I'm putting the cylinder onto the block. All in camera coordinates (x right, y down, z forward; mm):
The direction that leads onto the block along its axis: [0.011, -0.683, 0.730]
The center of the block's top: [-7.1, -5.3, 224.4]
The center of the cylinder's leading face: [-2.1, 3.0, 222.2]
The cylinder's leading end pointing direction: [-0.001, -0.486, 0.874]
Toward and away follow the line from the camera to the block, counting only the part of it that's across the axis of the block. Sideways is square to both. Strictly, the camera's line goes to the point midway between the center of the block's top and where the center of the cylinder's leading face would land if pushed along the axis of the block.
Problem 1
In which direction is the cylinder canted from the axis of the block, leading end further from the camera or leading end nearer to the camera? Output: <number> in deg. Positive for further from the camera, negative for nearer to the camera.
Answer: 14

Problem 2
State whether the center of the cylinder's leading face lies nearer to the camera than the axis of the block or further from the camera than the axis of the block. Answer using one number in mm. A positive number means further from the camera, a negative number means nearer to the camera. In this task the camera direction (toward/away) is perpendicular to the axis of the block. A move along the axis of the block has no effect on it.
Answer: 4

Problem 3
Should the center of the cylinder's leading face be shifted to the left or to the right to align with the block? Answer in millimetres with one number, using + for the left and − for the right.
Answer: 5
